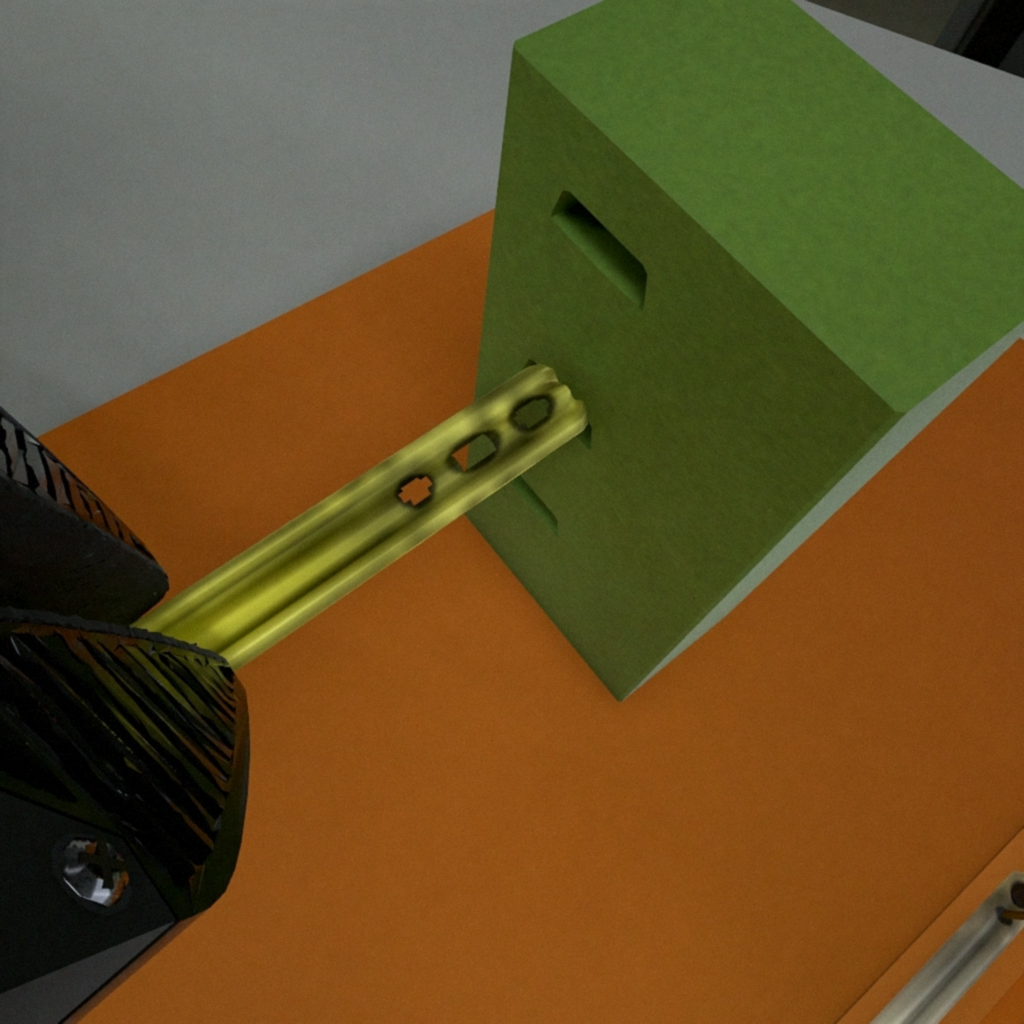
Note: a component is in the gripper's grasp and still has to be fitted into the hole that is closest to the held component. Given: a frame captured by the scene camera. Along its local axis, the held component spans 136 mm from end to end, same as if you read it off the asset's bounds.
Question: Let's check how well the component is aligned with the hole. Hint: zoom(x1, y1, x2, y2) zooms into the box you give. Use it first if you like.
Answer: zoom(250, 130, 760, 640)
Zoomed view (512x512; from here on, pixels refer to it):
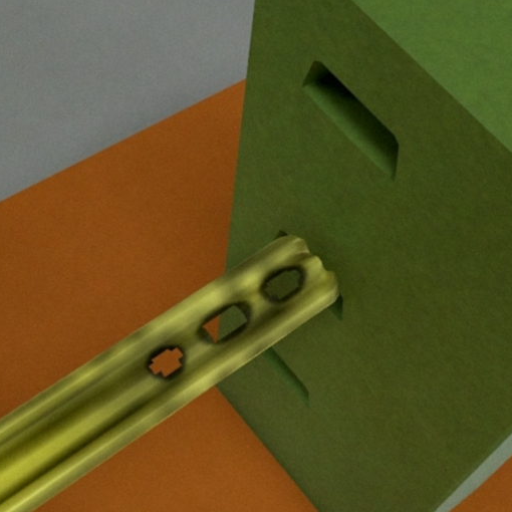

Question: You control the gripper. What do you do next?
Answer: Swing the component's rear end 2° to the near side, pivoting on its leading end. Move the component 10.8 mm to the far side. Then slide it straight in.
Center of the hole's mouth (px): (308,272)
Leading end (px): (318,259)
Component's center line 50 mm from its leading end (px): (36,447)
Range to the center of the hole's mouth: 14.4 cm
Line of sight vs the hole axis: 64°
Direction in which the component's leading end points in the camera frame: [0.78, -0.55, 0.30]
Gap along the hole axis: 2.6 mm
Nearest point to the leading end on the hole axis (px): (296,280)
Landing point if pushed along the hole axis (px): (331,250)
